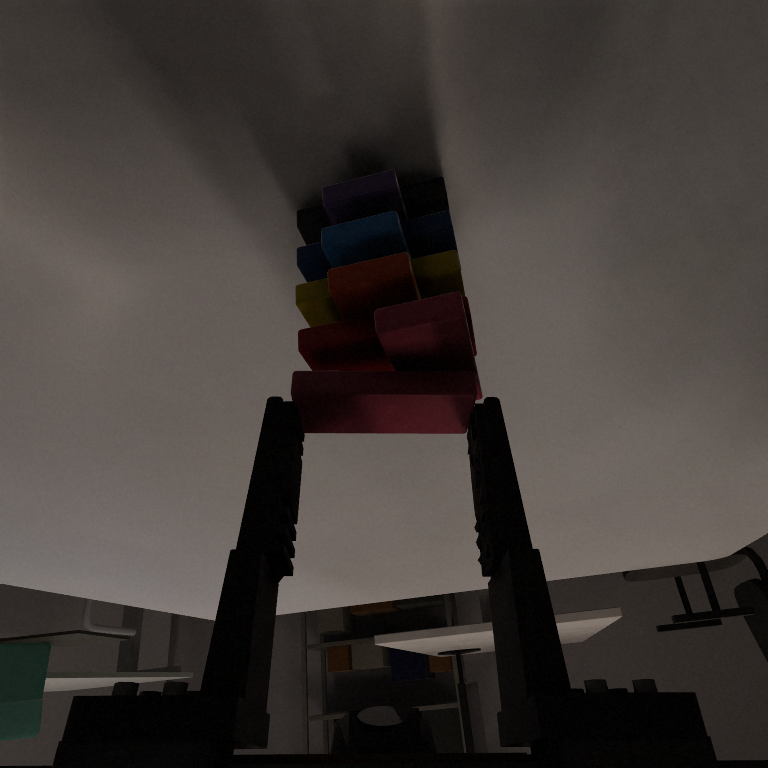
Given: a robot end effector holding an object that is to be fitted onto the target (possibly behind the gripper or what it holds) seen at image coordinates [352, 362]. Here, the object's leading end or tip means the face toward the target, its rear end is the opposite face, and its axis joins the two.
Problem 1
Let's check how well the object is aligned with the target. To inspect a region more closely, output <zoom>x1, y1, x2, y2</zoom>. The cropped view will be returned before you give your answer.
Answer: <zoom>240, 270, 530, 560</zoom>
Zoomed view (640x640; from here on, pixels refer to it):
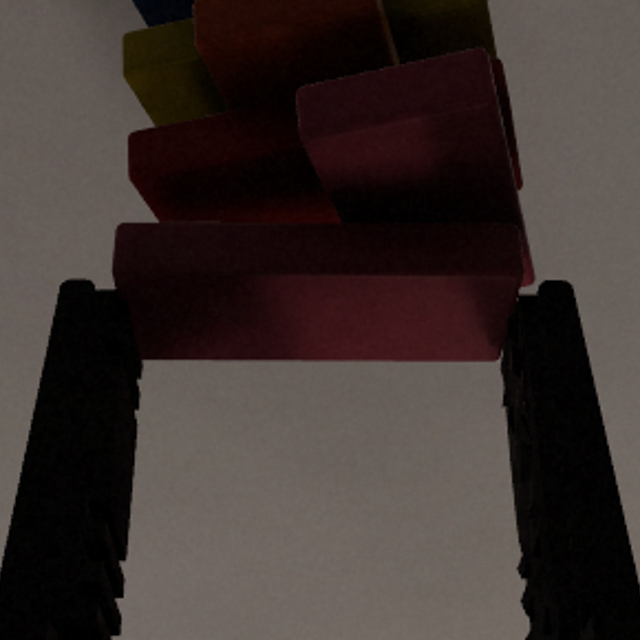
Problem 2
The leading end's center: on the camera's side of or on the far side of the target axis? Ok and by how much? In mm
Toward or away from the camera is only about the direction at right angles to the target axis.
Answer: Camera's side, 1 mm
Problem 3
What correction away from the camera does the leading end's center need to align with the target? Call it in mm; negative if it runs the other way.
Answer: 1
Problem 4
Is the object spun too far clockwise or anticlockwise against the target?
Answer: clockwise
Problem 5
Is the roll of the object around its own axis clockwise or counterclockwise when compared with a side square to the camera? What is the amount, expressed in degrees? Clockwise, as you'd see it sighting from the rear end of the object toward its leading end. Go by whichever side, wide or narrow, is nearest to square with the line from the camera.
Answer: Clockwise, 1 degree
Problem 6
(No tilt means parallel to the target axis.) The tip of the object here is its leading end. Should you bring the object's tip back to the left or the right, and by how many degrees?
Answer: The left, 5°
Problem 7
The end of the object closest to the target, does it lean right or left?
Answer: It leans right.
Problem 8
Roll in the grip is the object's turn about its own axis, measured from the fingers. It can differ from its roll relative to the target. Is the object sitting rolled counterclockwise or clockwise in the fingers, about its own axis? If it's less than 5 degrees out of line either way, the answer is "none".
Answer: none
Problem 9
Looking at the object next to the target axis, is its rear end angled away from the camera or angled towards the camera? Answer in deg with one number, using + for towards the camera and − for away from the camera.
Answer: 5
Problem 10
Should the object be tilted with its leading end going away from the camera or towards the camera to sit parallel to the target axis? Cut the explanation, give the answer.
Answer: Towards
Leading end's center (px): (317, 269)
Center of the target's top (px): (247, 203)
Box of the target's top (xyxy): [123, 139, 360, 258]
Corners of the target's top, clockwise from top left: (123, 179), (325, 139), (360, 225), (179, 258)
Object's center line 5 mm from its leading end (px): (317, 307)
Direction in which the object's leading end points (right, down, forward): [-0.01, -0.84, 0.55]
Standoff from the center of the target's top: 10 mm
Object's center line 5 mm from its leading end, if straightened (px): (320, 309)
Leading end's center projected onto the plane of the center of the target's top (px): (309, 195)
